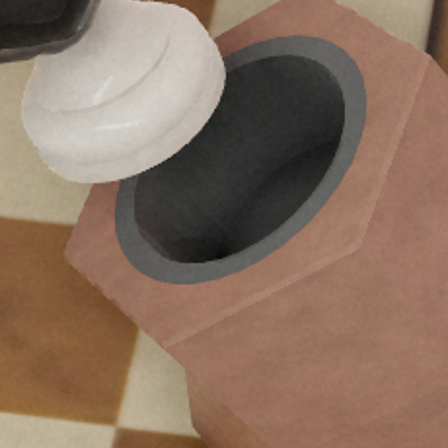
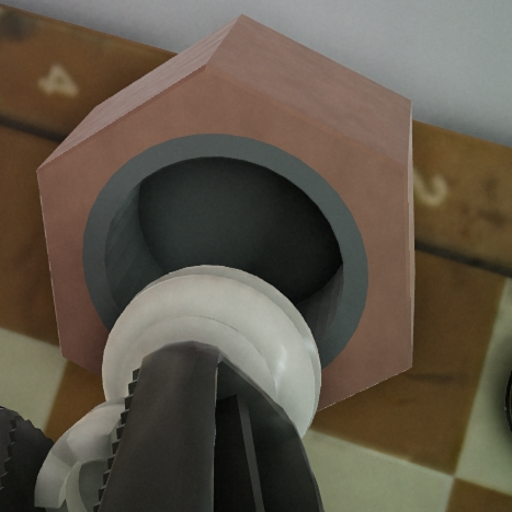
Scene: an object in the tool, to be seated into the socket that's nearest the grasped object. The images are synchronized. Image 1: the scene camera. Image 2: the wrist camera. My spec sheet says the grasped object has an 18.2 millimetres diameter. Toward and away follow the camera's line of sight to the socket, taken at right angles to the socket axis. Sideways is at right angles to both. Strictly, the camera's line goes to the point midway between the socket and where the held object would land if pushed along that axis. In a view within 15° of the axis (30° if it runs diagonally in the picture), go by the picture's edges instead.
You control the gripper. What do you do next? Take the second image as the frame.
Swing the object's rear end 7 degrees to the right and 8 degrees away from the viewer, pivoting on its leading end. Shift the object 2.6 mm to the left and 2.6 mm toward the viewer. Then slide it straight in.
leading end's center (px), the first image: (133, 110)
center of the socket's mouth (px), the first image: (236, 157)
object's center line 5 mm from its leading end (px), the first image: (108, 69)
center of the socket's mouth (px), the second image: (221, 270)
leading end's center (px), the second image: (217, 365)
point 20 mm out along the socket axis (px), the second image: (176, 381)
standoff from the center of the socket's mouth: 11.7 mm
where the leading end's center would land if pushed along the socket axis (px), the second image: (239, 302)
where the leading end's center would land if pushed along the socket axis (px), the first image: (207, 185)
